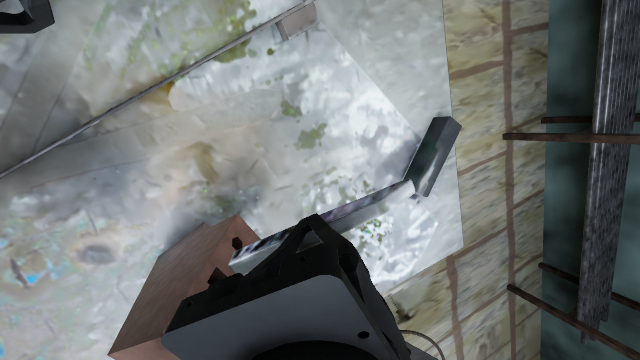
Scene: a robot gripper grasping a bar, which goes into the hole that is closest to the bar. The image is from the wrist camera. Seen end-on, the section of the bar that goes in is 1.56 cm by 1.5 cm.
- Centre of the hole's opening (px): [218, 279]
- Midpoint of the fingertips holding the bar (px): [314, 225]
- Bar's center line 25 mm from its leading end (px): [262, 252]
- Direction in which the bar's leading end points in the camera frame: [-0.89, 0.42, 0.19]
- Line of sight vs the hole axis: 43 degrees
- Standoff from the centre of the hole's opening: 32.2 mm
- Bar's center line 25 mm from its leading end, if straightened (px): [260, 253]
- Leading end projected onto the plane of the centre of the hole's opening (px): [207, 276]

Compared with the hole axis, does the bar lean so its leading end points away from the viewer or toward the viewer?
Toward

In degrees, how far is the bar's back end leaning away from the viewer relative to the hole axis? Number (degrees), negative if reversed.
8

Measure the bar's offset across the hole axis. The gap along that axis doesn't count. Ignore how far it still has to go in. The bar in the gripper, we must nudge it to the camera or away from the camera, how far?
Away from the camera, 9.2 mm.

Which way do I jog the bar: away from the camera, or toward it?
away

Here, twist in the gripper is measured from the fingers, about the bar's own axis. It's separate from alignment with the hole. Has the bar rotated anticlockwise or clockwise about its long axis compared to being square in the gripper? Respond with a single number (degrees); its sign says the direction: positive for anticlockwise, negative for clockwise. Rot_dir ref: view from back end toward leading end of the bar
0

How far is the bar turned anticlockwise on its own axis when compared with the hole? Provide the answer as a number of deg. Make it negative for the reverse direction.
0
